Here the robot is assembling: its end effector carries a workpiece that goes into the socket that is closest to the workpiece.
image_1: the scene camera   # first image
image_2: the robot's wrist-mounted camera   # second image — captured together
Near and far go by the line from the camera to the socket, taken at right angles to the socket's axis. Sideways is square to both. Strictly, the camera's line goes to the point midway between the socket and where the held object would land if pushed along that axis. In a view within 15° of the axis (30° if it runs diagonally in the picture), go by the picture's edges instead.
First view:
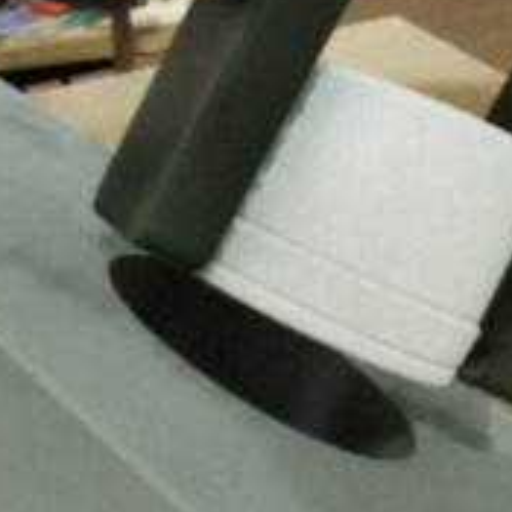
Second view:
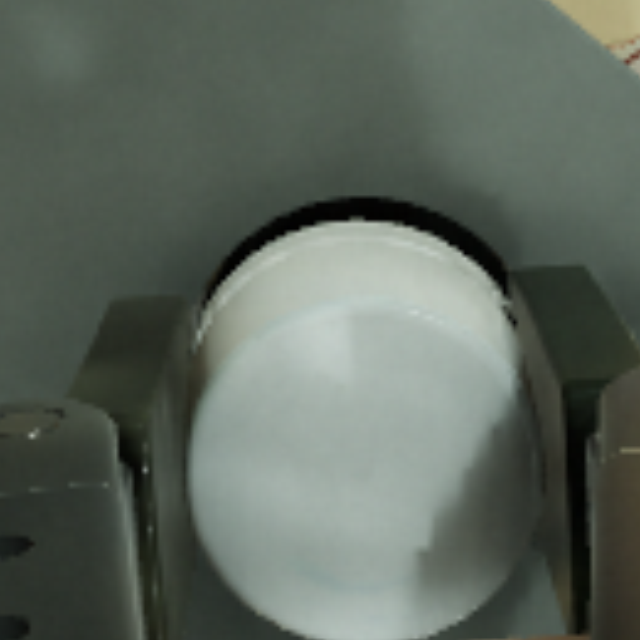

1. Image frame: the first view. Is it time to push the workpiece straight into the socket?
Not yet. Swing the workpiece's tail end 5° right and 7° to the near side, pivoting on its leading end. Then guide it straight in.
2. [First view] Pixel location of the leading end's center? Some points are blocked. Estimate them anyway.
(288, 306)
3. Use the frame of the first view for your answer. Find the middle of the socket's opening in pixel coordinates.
(256, 344)
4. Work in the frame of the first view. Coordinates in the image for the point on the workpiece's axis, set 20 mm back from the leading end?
(383, 137)
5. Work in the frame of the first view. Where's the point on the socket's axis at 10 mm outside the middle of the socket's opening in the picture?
(307, 269)
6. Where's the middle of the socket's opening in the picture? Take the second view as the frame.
(363, 383)
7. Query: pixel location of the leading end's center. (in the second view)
(358, 391)
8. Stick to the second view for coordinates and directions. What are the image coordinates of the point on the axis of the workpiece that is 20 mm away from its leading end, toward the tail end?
(363, 464)
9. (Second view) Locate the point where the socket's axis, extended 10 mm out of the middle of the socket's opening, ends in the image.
(363, 399)
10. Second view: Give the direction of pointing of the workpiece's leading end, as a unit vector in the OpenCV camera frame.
[0.02, -0.12, 0.99]
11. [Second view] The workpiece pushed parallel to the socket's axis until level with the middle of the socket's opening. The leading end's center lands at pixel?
(358, 382)
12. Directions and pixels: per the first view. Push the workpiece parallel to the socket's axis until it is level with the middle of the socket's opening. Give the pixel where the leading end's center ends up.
(260, 346)
